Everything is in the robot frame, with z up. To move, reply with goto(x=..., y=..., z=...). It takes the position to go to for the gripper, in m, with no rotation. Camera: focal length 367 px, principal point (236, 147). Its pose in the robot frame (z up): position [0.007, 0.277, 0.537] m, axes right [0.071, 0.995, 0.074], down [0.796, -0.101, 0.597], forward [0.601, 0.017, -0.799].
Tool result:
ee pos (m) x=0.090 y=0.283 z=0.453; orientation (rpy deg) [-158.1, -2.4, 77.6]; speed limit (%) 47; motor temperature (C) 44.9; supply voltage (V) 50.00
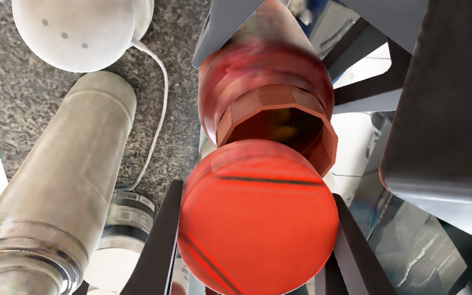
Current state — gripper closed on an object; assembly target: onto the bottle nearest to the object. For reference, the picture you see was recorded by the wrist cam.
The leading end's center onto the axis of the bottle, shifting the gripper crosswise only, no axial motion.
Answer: goto(x=0.081, y=0.294, z=0.453)
